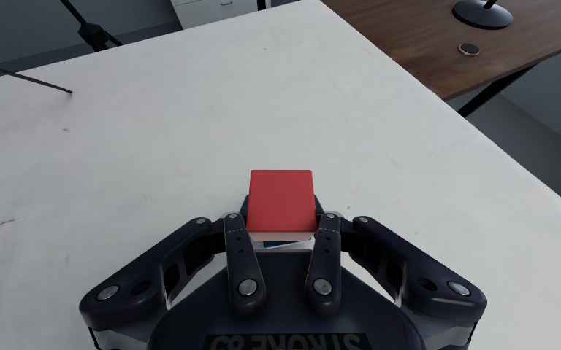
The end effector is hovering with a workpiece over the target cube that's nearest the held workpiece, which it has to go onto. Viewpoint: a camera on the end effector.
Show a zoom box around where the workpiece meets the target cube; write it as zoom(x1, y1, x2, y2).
zoom(220, 160, 330, 270)
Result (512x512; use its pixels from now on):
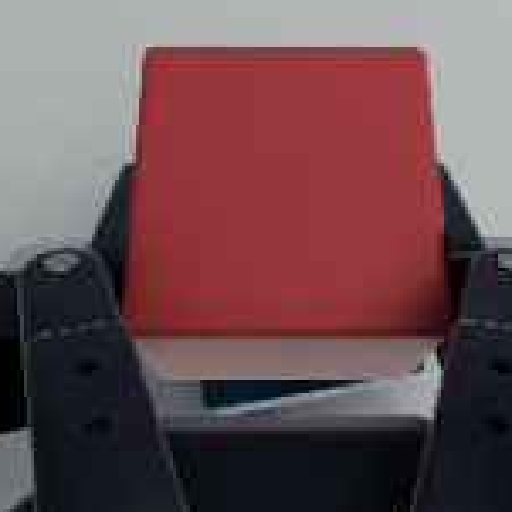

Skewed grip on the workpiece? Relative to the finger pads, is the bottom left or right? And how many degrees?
right, 0.3 degrees

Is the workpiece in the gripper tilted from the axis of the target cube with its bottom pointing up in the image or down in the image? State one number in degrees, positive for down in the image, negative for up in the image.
3.8

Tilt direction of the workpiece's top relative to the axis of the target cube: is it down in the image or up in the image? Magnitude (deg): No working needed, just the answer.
up, 3.8 degrees

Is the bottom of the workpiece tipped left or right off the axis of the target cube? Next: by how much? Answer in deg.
left, 0.8 degrees

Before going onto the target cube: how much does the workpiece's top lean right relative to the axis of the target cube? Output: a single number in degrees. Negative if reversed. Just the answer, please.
0.8

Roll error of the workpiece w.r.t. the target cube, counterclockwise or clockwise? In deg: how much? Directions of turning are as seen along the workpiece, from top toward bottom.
clockwise, 9.2 degrees

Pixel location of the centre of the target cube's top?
(296, 275)

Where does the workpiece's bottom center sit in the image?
(283, 258)

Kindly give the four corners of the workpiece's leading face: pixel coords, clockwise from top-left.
(175, 153), (391, 153), (407, 380), (159, 380)

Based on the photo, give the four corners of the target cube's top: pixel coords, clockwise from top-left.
(177, 188), (379, 156), (427, 371), (202, 410)

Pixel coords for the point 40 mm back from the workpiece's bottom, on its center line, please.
(285, 195)

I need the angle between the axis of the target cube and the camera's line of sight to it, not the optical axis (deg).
10.3 degrees

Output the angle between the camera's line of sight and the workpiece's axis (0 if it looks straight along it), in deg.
15.2 degrees

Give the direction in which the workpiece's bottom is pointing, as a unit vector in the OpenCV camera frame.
[-0.01, 0.48, 0.88]

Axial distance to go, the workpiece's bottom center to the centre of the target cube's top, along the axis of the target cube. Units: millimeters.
Unclear when looking along the axis: about 0 to 19 mm. A look from the side would help.

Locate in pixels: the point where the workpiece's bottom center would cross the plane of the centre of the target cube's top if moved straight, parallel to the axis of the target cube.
(283, 271)

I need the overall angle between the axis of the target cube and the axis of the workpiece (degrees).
3.9 degrees
